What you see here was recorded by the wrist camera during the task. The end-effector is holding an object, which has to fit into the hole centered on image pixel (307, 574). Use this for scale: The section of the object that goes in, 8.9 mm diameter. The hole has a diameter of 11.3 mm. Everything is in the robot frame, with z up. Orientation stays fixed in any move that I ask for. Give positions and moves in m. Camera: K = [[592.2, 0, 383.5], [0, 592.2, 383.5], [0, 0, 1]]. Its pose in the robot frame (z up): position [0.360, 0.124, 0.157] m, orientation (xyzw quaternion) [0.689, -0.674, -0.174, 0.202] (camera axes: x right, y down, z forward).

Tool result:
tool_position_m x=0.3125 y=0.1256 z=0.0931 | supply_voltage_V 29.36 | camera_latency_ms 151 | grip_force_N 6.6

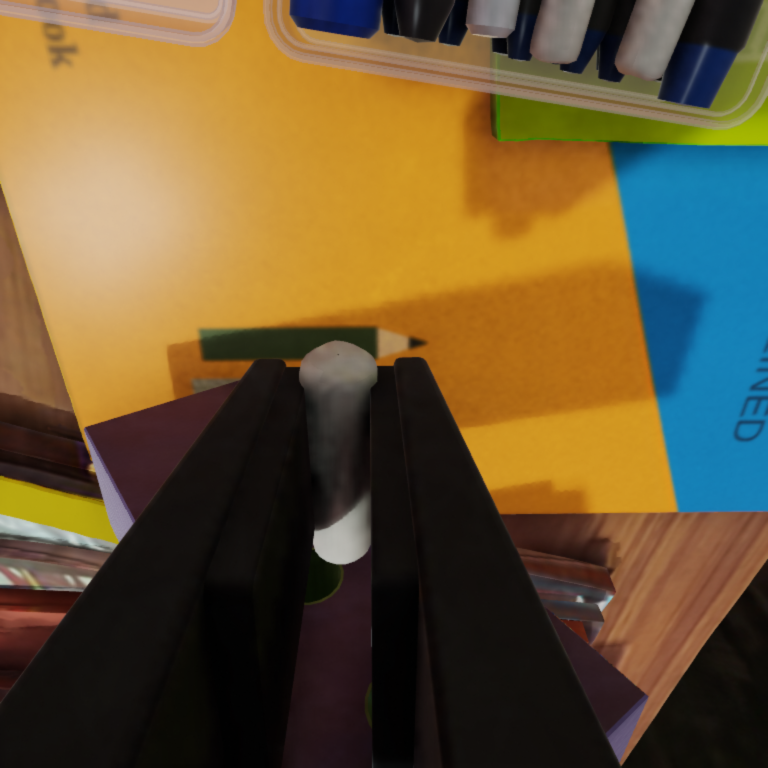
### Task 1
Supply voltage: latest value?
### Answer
29.36 V
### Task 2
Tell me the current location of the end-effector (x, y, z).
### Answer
x=0.3125 y=0.1256 z=0.0931
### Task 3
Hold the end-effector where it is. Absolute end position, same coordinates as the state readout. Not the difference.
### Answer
x=0.3125 y=0.1256 z=0.0931
